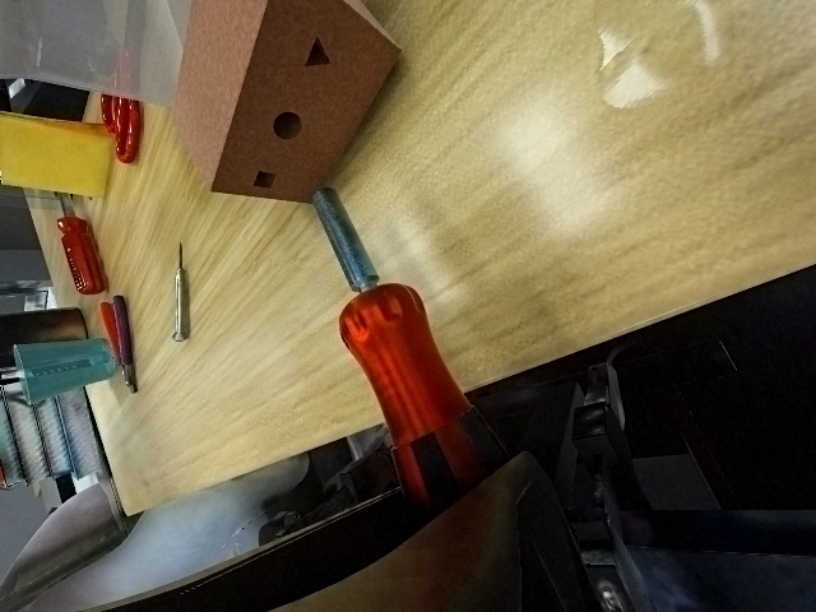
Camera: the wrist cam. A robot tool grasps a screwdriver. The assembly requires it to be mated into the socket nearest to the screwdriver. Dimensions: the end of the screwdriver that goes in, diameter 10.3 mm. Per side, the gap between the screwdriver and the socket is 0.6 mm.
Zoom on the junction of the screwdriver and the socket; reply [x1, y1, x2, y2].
[190, 100, 390, 300]
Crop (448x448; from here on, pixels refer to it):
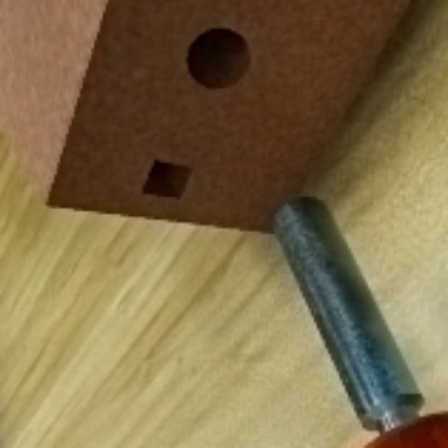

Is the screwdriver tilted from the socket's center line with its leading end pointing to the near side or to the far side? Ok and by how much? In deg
5.4° to the far side

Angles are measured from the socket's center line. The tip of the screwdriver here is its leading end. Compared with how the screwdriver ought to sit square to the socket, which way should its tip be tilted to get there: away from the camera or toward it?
Toward it

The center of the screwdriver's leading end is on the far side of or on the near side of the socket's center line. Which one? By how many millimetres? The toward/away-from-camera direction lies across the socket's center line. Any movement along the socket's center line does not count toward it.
2.8 mm to the far side

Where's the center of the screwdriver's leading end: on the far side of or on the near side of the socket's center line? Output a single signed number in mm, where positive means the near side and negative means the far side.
-2.8

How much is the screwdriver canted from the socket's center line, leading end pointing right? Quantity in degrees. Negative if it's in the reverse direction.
5.8

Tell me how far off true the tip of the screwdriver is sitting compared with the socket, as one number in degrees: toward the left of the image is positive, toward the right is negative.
-5.8°
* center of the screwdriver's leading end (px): [301, 218]
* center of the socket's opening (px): [219, 59]
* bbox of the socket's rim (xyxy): [186, 27, 250, 88]
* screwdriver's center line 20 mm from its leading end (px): [344, 310]
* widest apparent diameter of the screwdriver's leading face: 61 px
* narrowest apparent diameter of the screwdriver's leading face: 45 px
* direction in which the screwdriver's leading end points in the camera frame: [-0.43, -0.85, 0.30]
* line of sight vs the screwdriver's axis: 47.8°
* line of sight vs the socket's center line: 41.4°
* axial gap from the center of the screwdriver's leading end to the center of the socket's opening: 33.9 mm
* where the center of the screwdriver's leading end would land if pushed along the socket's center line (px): [212, 80]
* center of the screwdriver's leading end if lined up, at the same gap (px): [310, 200]
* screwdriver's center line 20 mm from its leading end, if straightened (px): [359, 309]
